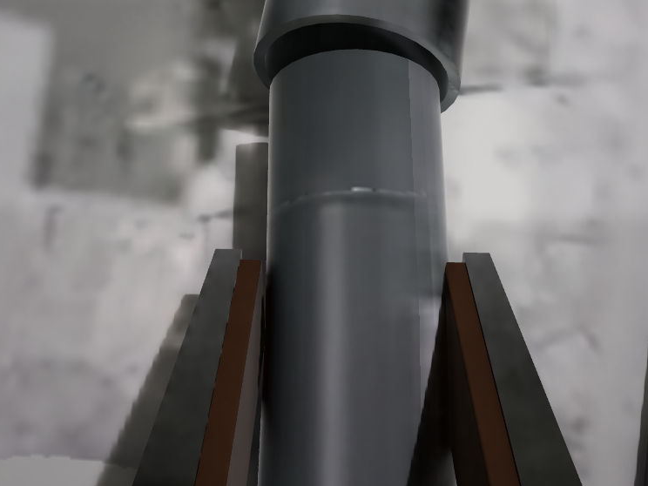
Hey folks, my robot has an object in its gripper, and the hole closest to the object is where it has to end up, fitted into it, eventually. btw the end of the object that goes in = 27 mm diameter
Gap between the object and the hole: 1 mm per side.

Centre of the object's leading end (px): (354, 95)
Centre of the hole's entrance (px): (355, 75)
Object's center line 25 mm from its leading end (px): (351, 244)
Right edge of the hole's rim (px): (447, 91)
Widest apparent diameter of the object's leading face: 169 px
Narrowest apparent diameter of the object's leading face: 85 px
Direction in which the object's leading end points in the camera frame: [0.03, -0.95, 0.31]
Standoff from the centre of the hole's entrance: 3 mm
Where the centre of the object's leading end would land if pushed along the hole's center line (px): (356, 80)
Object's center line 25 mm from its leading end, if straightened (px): (329, 243)
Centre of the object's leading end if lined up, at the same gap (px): (353, 91)

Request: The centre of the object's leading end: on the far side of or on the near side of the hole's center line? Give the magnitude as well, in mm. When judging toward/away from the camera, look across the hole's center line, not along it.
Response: 1 mm to the far side

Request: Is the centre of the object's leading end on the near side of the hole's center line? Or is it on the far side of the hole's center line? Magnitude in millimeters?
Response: 1 mm to the far side

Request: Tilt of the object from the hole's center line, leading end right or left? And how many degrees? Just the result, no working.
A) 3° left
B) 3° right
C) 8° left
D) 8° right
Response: C

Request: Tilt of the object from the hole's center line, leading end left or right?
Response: Left
